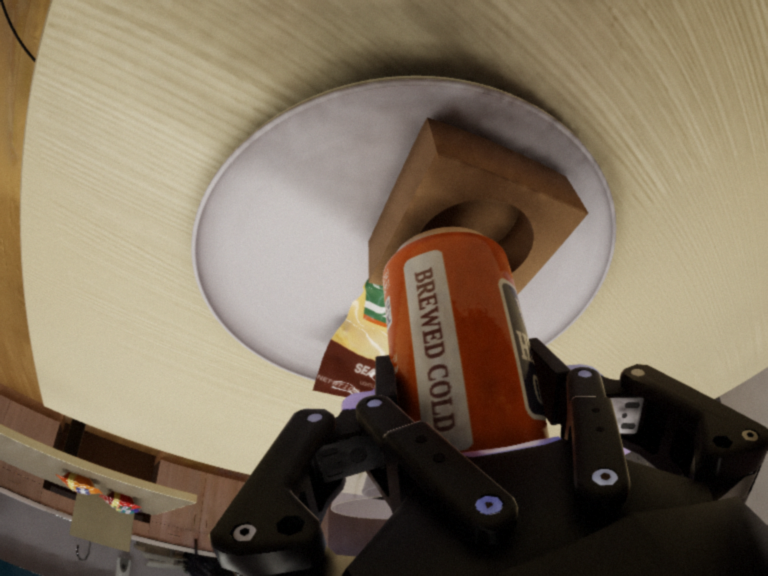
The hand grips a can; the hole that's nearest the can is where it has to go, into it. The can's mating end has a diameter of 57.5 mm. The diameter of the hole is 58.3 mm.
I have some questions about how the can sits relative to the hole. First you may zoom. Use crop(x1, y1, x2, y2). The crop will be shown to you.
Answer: crop(230, 110, 600, 480)
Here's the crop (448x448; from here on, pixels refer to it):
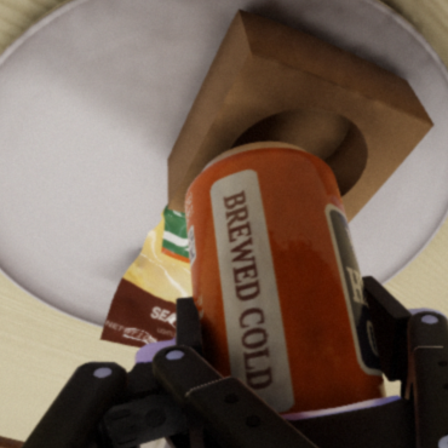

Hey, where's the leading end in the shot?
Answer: (257, 178)

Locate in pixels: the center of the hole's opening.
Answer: (297, 167)

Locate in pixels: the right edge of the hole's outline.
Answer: (367, 151)

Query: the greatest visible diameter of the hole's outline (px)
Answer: 146

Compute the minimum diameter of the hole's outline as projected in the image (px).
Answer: 104

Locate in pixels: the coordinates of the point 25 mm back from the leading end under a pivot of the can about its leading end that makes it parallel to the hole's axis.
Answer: (266, 229)

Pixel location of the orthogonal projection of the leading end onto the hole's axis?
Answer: (299, 175)

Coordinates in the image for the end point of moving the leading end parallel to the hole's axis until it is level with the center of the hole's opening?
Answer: (256, 170)

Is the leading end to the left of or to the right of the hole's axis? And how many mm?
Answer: 16.2 mm left

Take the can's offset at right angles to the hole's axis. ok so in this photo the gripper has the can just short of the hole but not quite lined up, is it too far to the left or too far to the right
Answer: too far to the left

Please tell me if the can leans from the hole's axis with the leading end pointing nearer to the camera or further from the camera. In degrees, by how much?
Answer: 10° nearer

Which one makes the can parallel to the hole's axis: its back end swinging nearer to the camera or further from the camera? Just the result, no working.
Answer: nearer

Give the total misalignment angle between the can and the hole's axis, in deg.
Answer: 10

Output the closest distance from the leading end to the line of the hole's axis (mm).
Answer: 16.5
